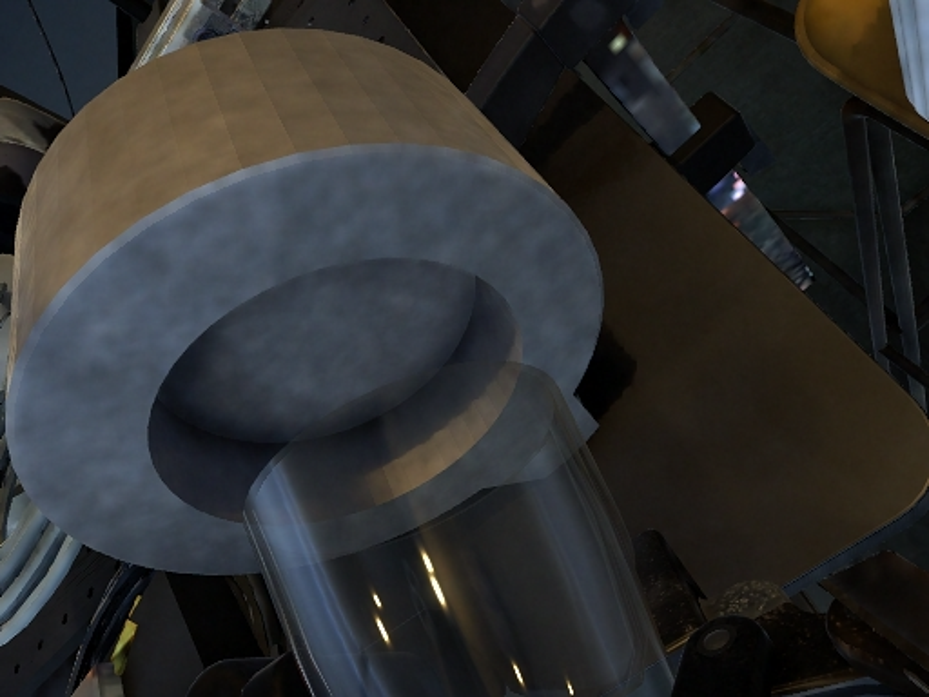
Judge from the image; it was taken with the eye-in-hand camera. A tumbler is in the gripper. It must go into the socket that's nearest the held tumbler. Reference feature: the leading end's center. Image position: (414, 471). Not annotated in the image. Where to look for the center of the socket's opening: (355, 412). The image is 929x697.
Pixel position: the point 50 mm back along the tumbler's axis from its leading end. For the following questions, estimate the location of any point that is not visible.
(509, 691)
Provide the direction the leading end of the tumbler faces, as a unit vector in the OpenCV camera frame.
[-0.40, -0.74, 0.54]
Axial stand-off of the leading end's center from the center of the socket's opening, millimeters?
6 mm
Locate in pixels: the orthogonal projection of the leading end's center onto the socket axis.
(362, 432)
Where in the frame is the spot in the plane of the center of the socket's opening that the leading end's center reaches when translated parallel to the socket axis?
(406, 452)
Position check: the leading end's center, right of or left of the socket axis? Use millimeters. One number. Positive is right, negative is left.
+7
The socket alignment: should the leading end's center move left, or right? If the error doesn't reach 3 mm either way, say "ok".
left
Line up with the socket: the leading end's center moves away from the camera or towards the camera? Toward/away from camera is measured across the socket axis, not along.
towards
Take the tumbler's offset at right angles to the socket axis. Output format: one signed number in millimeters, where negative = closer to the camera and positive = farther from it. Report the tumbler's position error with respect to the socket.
22
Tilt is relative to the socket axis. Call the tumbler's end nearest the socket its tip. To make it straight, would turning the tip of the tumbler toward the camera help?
No
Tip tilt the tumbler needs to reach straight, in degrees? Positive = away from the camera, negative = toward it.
+6°
